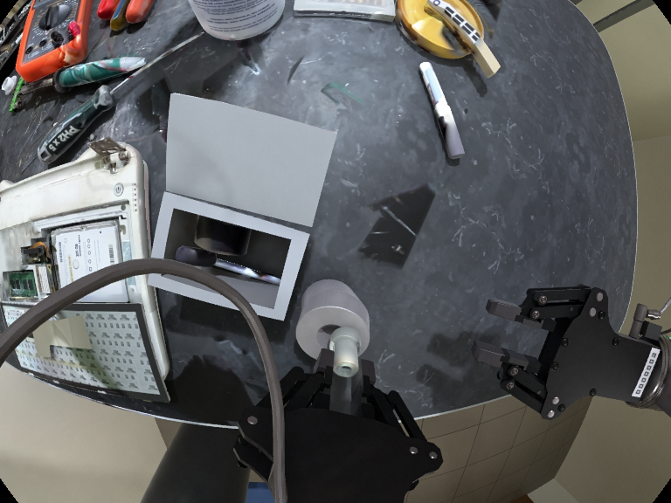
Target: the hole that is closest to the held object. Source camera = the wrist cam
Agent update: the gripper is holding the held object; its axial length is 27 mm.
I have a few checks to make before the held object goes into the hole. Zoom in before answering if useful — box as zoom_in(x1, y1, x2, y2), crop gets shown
zoom_in(300, 280, 400, 380)
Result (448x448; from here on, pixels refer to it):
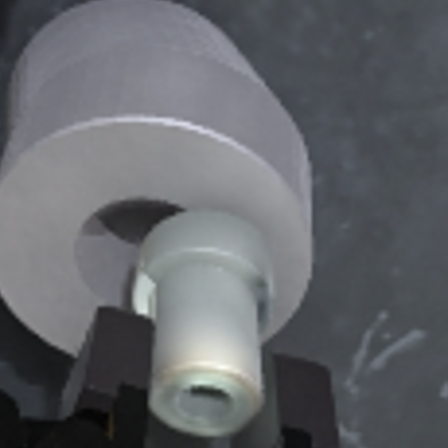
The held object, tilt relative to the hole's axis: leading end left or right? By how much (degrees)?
Right, 1°
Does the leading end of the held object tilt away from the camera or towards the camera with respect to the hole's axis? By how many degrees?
Towards, 1°
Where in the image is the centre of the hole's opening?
[145, 258]
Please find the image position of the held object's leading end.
[206, 262]
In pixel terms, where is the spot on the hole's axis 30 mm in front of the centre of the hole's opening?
[123, 403]
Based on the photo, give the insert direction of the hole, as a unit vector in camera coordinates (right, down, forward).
[0.08, -0.37, 0.93]
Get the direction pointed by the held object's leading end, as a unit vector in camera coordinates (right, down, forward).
[0.10, -0.38, 0.92]
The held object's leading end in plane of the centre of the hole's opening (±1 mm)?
Yes
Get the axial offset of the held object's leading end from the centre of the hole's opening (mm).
0.3 mm
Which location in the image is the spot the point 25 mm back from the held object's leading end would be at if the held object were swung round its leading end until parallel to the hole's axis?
[196, 382]
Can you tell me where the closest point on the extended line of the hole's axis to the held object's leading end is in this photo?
[144, 259]
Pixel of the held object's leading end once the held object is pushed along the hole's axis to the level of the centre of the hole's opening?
[206, 261]
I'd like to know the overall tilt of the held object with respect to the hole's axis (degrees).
1°
